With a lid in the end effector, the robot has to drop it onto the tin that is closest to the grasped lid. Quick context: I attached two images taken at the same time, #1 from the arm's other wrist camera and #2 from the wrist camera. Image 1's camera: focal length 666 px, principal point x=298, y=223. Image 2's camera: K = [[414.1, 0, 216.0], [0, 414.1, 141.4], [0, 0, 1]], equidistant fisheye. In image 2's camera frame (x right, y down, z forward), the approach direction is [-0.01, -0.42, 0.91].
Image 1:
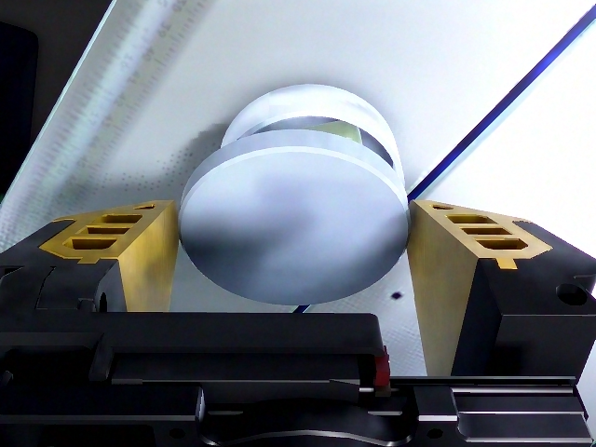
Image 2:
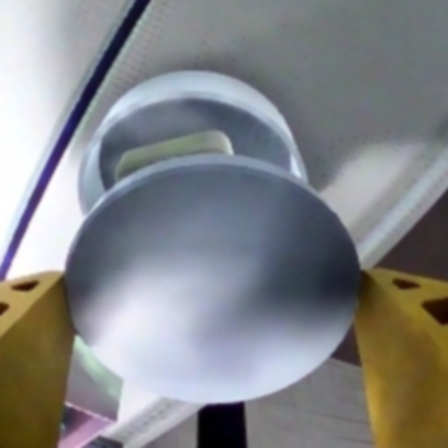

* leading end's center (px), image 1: x=294, y=218
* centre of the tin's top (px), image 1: x=309, y=196
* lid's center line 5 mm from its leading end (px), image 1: x=294, y=230
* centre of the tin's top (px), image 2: x=191, y=203
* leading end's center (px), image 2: x=212, y=290
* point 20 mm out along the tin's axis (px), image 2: x=188, y=249
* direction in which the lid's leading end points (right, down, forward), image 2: [-0.01, -0.26, 0.97]
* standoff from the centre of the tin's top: 25 mm
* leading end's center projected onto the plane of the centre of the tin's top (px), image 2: x=212, y=229
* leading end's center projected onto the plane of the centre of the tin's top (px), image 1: x=294, y=174

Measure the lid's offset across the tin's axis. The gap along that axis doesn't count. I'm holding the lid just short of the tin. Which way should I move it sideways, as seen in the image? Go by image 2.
Left.

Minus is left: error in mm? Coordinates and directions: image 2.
6 mm

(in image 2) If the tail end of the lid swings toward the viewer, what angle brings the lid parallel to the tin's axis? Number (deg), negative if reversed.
-9.8

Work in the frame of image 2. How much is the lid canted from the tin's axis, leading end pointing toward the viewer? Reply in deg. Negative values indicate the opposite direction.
-9.8

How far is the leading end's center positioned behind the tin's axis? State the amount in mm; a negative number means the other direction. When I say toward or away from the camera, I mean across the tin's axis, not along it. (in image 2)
9

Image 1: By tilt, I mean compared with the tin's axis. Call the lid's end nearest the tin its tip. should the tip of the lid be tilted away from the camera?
yes

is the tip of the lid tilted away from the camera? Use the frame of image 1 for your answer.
no
